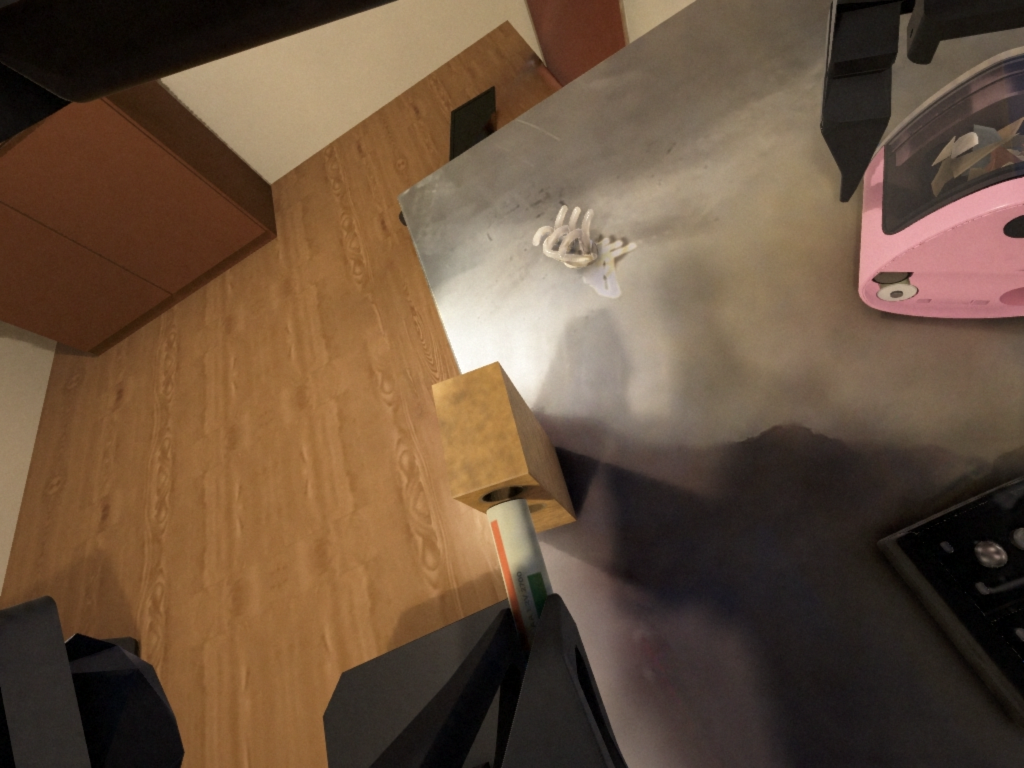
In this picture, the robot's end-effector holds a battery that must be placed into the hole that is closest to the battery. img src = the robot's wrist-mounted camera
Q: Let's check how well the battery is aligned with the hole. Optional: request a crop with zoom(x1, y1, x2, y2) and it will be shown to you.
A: zoom(400, 390, 630, 620)
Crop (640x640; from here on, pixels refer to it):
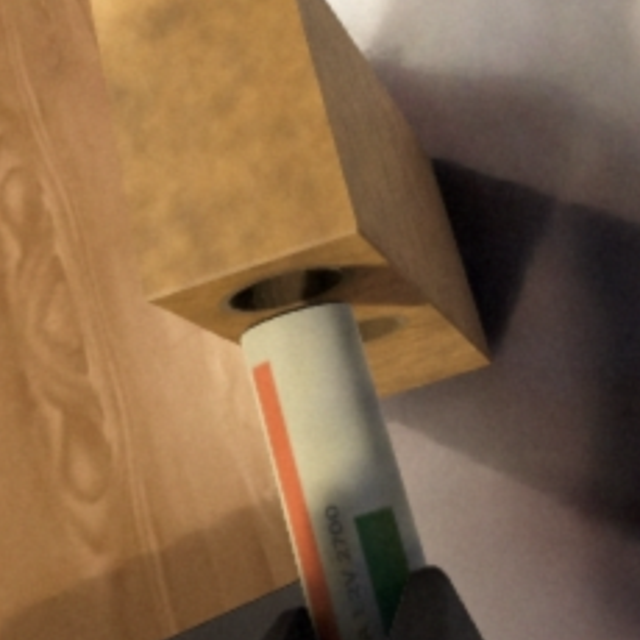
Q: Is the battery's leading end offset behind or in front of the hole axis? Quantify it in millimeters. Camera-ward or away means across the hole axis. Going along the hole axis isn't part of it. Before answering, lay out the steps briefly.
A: Leading end at [294, 316], hole at [286, 290]
Gap along the axis ≈ 4.4 mm
Pushed straight in, it lands at [286, 282]
Its miss has a component of 7.9 px toward the viewer
Scale that way ≈ 2.15 px/mm
Offset = 7.9 / 2.15 = 3.7 mm
So: 3.7 mm in front
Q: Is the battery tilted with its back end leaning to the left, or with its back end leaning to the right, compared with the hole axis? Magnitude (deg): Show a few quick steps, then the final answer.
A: Leading end at [294, 316]
30 mm back along its center line: [365, 576]
If it were straight, that would be at [357, 579]
The difference has a component of 8.8 px to the right
At about 8.95 px/mm, that's 8.8 / 8.95 = 1.0 mm
Its back end leans asin(1.0 / 30) = 2° that way, so its leading end points to the left
So: 2° right
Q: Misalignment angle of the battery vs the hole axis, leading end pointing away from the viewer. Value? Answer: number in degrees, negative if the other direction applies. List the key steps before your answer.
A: If it were straight, the battery would be seen about 76° from end-on
It's seen about 79° from end-on
Its back end leans 79 - 76 = 3° away from the viewer, so its leading end points toward the viewer
So: -3
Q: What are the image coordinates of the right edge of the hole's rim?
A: [343, 275]
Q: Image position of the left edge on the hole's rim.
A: [229, 305]
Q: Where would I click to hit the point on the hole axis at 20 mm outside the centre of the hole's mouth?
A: [324, 451]
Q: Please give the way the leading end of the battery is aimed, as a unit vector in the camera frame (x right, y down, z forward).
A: [-0.27, -0.86, 0.43]
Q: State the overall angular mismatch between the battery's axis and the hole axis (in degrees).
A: 3
